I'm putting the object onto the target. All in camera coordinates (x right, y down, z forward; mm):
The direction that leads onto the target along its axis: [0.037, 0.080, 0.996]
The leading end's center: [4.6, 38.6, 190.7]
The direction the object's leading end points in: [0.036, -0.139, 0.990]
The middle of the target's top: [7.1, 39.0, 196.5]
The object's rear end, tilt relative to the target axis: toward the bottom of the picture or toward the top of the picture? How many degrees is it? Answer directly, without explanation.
down, 13°
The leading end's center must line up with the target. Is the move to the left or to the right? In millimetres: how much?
right, 2.3 mm
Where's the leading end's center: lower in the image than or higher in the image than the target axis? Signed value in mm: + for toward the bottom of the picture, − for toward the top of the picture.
0.1
